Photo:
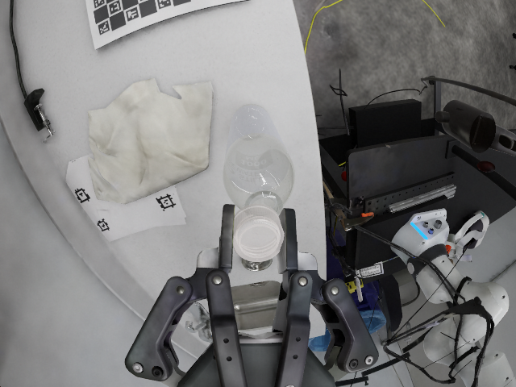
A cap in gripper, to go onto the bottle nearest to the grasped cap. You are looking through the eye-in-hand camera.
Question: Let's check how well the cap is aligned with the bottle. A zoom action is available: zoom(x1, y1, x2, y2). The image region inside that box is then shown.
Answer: zoom(200, 120, 330, 250)
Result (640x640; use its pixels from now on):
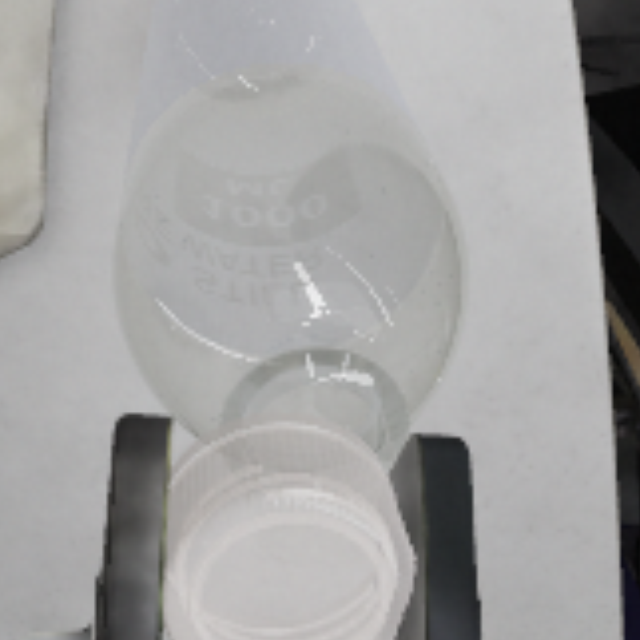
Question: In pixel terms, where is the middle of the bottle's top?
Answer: (315, 437)
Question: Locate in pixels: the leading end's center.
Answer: (276, 520)
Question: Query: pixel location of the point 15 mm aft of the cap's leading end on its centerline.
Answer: (287, 583)
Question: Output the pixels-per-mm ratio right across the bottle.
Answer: 6.2
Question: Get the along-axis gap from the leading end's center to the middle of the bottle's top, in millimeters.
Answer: 34.2 mm
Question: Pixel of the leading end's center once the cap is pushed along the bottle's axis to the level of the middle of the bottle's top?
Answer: (262, 375)
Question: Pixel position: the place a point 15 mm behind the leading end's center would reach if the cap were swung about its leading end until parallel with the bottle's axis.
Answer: (283, 601)
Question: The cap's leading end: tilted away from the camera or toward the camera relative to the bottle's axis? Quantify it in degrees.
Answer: Away, 10.2°
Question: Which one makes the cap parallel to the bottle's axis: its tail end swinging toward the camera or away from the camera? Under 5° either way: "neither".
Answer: Away
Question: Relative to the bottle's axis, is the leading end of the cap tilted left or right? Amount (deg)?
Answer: Left, 2.7°
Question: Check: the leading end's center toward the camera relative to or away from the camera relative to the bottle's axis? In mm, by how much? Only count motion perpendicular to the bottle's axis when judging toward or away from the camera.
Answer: Toward, 13.0 mm
